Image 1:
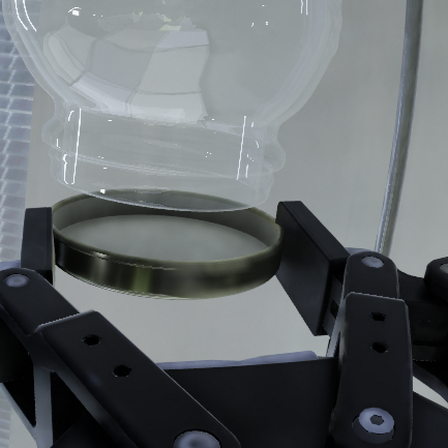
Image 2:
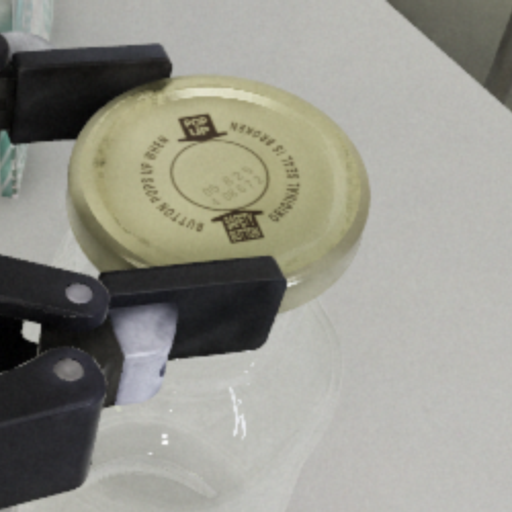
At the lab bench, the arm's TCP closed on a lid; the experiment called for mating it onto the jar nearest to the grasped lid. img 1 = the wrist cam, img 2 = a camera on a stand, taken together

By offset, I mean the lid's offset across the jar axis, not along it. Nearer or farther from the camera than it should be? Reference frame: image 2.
farther
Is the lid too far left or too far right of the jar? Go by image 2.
right
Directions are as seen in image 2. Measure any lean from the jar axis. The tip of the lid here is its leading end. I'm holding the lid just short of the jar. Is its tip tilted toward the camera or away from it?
Toward the camera.
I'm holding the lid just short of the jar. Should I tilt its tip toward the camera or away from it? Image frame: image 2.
Away from the camera.
